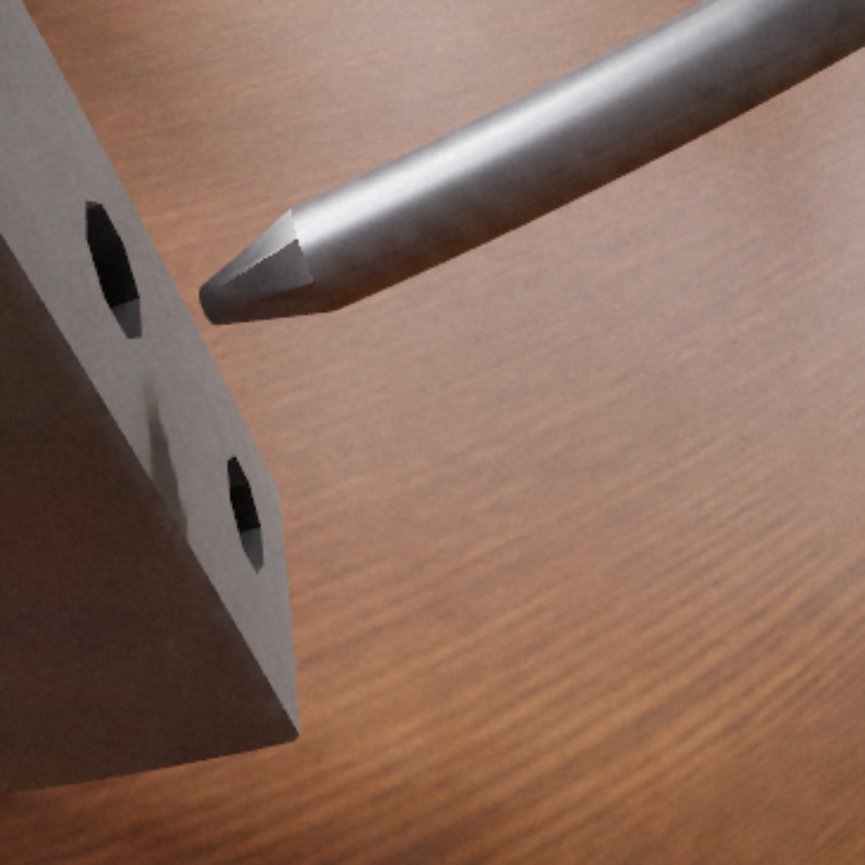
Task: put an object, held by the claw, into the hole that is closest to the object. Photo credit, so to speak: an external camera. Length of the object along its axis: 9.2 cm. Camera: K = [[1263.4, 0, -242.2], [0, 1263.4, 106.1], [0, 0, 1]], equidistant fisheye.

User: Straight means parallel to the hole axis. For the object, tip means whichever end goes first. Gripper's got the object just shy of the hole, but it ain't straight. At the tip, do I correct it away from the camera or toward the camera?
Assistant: Toward

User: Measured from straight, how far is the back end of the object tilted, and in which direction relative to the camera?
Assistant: 4°, toward the camera

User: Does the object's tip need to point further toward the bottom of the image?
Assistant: No

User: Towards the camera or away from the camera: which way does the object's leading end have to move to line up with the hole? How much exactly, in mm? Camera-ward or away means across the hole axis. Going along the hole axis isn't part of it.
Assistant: 0.6 mm towards

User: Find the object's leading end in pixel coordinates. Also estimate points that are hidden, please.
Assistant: [205, 307]

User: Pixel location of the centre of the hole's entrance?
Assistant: [114, 269]

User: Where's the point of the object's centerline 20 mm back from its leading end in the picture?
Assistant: [502, 172]

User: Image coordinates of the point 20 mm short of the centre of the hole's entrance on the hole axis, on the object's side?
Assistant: [417, 159]

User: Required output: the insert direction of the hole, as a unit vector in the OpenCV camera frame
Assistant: [-0.82, 0.35, 0.44]

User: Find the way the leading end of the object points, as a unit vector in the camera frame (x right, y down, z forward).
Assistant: [-0.76, 0.43, 0.48]

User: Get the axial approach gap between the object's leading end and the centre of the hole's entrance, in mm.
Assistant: 4.7

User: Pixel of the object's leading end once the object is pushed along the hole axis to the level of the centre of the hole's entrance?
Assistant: [136, 331]

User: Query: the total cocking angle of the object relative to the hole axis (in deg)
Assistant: 6
